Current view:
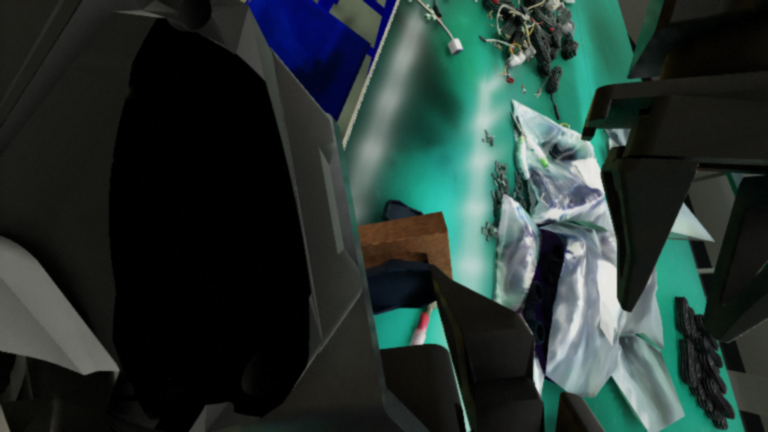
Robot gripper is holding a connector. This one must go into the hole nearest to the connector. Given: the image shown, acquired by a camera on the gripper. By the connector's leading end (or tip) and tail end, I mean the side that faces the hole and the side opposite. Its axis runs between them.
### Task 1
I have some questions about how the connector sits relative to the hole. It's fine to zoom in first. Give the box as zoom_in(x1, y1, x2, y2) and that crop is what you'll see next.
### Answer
zoom_in(340, 190, 500, 350)
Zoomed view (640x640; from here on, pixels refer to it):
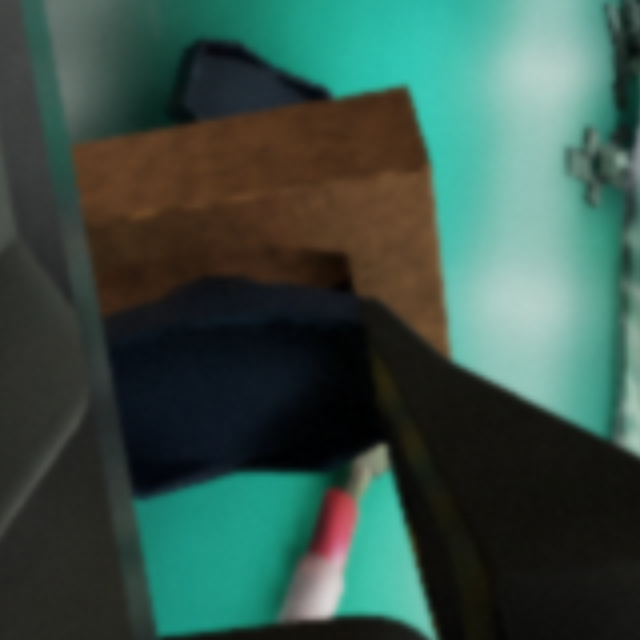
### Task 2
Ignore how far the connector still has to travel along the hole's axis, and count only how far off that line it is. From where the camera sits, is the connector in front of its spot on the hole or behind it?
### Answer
in front
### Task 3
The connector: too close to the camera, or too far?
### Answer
Too close
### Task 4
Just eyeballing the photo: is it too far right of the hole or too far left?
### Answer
It's too far right.
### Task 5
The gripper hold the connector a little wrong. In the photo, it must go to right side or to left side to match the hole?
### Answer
Left side
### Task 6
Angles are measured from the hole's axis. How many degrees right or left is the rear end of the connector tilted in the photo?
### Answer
3° left.
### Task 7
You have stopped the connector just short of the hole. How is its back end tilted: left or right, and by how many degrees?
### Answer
Left, 3°
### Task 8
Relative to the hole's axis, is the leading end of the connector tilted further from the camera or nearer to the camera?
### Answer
further
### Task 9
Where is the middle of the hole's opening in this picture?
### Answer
[204, 317]
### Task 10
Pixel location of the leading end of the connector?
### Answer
[220, 333]
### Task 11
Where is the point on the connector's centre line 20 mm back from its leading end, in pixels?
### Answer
[215, 396]
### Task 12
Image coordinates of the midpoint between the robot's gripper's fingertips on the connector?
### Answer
[209, 356]
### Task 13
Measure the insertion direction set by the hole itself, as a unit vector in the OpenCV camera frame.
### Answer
[0.01, -0.62, 0.79]
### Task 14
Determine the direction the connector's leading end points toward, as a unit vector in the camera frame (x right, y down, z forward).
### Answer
[0.08, -0.26, 0.96]
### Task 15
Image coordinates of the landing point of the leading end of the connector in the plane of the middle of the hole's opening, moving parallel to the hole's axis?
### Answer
[219, 301]
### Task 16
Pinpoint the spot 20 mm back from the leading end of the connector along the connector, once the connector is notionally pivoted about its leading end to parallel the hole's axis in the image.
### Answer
[223, 434]
